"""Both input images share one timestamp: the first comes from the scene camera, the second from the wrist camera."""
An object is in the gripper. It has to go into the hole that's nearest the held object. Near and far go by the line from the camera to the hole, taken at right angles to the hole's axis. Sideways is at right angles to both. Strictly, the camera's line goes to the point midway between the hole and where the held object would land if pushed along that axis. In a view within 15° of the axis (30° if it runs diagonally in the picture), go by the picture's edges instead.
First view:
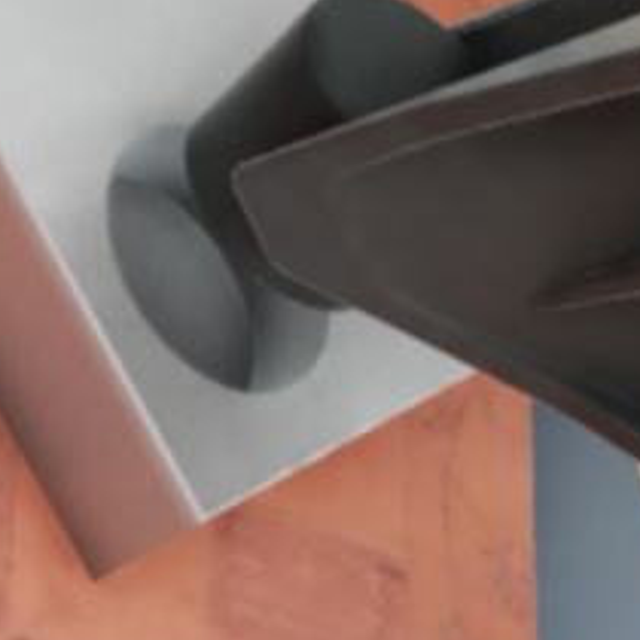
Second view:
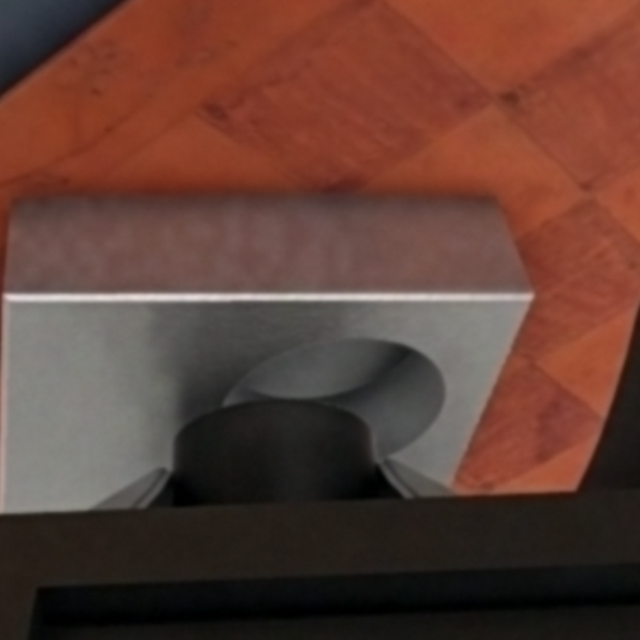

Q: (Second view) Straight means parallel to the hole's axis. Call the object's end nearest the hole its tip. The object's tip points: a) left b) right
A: b

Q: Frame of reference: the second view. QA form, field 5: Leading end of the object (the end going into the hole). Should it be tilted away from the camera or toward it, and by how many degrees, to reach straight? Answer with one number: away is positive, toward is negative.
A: 8°

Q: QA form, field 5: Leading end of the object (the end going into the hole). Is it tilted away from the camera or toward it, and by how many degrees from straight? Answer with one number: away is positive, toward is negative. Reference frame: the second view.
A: -8°

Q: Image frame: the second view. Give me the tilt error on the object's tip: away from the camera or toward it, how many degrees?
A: Toward the camera, 8°

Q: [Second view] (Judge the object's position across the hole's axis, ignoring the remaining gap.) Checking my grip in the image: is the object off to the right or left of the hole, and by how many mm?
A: Left, 9 mm

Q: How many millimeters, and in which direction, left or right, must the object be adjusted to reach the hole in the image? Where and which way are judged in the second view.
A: 9 mm, right

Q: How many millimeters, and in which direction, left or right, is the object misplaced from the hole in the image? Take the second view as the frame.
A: 9 mm, left
